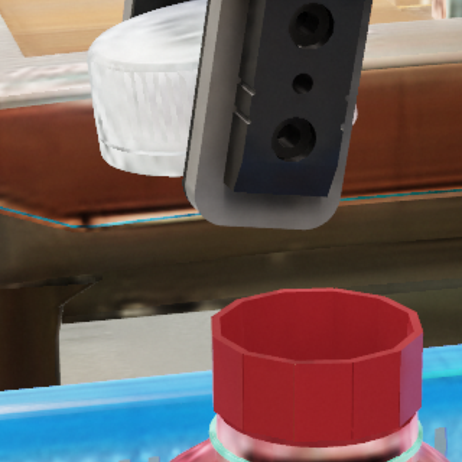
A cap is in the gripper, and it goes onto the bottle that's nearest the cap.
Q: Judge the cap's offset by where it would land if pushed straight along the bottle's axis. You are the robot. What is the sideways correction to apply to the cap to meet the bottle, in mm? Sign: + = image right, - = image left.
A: +13.6 mm

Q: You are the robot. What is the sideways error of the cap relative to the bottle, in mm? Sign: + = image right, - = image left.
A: -13.6 mm

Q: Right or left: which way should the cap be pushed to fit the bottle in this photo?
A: It should be pushed to the right.

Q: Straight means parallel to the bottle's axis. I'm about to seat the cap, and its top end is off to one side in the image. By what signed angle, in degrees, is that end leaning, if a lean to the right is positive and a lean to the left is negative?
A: -7°

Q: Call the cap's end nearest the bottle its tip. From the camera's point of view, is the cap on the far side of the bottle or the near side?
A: The near side

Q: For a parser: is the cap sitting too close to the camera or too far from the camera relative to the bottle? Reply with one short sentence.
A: It is too close to the camera.

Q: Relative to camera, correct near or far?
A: Far

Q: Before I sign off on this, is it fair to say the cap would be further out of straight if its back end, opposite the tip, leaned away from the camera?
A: No
